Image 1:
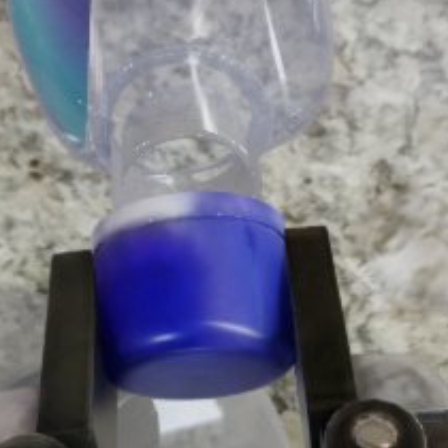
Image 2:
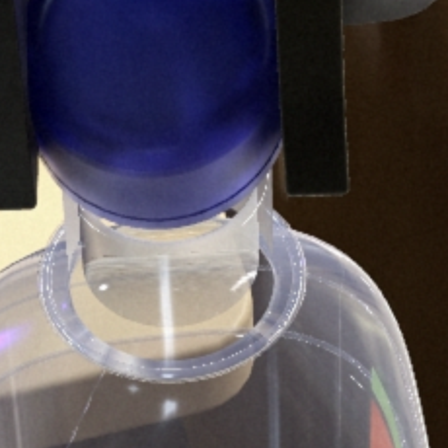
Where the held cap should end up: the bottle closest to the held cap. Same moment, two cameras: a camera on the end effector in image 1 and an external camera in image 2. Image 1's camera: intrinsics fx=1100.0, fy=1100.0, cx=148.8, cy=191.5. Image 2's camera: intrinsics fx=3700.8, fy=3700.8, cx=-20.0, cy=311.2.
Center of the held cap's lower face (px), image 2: (159, 104)
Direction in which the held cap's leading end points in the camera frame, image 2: [0.10, 0.25, 0.96]
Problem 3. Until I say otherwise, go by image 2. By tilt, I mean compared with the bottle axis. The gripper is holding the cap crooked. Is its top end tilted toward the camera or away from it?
toward
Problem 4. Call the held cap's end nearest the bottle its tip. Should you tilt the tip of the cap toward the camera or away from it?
toward
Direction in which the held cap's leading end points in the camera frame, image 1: [-0.06, -0.89, 0.45]
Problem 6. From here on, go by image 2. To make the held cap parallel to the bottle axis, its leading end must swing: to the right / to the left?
Left
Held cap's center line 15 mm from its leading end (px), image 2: (152, 64)
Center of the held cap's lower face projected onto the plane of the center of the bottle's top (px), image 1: (184, 189)
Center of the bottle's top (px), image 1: (187, 192)
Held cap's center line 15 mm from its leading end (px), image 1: (195, 324)
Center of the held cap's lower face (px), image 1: (187, 234)
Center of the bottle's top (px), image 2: (166, 172)
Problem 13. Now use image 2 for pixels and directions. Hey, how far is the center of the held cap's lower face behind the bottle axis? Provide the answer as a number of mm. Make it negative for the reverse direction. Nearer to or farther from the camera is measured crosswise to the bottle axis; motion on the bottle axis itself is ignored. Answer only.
+1
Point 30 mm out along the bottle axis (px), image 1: (198, 319)
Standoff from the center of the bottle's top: 11 mm
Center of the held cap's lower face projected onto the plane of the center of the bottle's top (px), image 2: (162, 169)
